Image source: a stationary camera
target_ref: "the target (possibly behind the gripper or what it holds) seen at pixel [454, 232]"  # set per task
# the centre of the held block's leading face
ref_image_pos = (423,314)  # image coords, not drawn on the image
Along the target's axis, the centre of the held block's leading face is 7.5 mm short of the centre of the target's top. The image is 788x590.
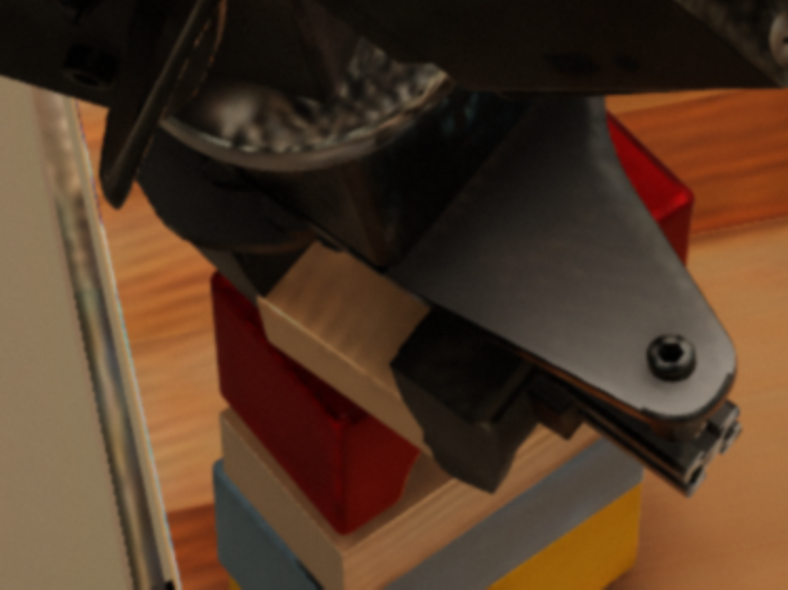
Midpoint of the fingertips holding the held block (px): (416,322)
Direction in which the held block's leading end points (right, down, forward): [0.06, 0.45, 0.89]
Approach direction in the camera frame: [0.00, 0.61, 0.80]
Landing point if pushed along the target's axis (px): (423,346)
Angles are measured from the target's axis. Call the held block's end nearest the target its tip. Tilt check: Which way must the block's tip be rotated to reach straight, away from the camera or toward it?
The tip must be rotated 11° toward the camera.
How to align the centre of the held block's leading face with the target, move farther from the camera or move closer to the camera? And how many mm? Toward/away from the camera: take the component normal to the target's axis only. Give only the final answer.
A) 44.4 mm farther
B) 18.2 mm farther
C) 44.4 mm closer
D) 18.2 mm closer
B
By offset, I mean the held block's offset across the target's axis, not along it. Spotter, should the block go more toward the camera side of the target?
No
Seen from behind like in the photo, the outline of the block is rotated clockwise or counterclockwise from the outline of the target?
counterclockwise
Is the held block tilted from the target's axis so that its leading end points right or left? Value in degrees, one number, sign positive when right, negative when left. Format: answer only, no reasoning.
3
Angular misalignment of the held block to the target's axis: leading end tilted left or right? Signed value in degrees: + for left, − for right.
-3
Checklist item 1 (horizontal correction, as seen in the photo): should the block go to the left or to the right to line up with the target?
Right
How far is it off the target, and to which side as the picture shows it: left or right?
3.9 mm to the left
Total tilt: 11°
